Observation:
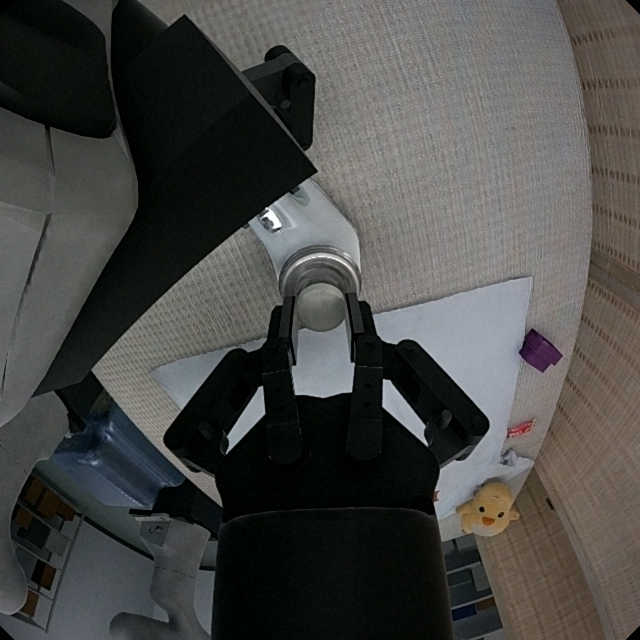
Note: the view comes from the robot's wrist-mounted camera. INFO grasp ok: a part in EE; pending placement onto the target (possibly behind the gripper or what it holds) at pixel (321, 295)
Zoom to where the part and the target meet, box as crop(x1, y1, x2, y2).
crop(240, 260, 340, 360)
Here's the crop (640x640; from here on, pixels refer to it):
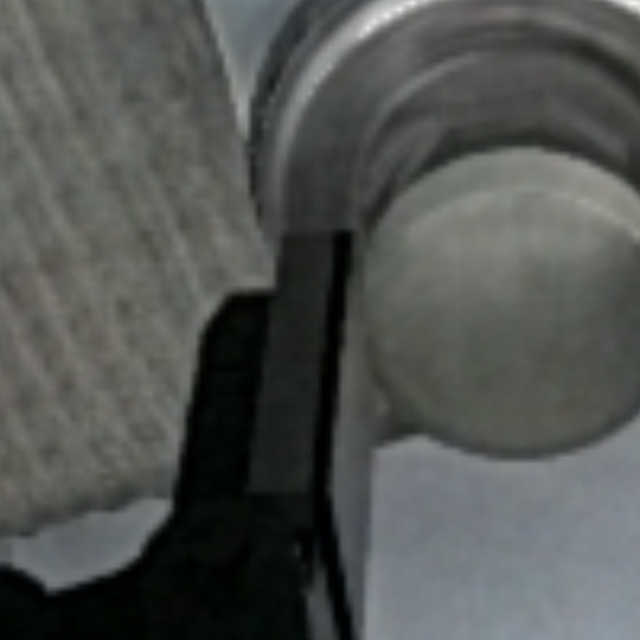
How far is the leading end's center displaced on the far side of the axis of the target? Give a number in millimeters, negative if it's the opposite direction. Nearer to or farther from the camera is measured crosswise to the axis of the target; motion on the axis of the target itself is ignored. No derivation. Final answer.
4
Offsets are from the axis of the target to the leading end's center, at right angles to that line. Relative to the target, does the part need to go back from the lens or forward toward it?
Forward toward the lens, 4 mm.
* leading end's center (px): [518, 287]
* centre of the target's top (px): [518, 226]
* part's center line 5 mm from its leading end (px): [519, 315]
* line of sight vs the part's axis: 32°
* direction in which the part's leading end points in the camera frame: [-0.01, -0.57, 0.82]
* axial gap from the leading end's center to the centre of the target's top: 5 mm
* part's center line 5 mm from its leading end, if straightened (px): [520, 312]
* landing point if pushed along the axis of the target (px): [517, 261]
